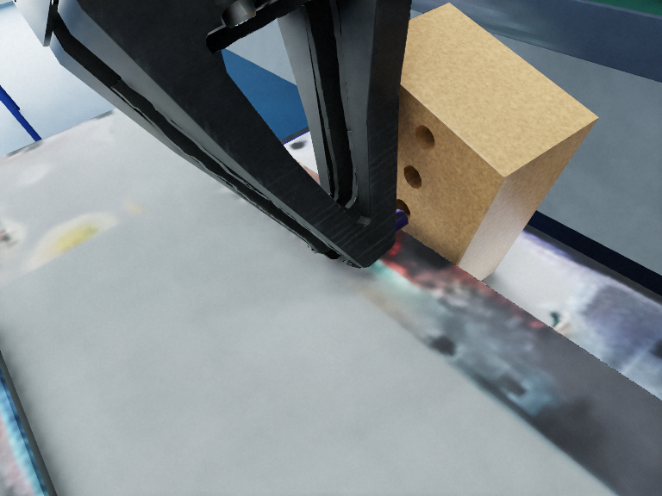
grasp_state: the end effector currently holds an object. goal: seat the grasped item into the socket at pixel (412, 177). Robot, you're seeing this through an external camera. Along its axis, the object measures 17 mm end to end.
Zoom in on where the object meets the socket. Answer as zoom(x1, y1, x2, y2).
zoom(370, 140, 510, 280)
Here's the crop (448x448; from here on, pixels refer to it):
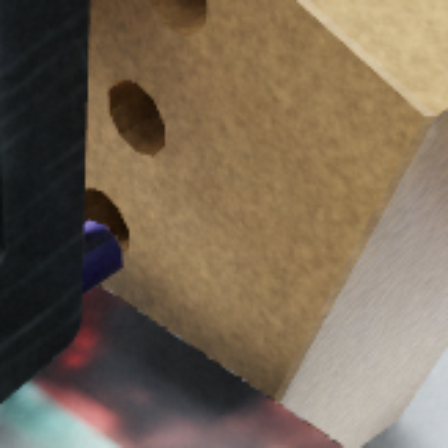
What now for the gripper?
Move the object 7.6 mm up in the image and 2.8 mm closer to the camera. Then push it straight in.
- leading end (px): (107, 244)
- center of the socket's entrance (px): (136, 118)
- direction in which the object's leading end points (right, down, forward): [0.79, -0.50, 0.35]
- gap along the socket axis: 6.8 mm
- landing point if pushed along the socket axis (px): (167, 206)
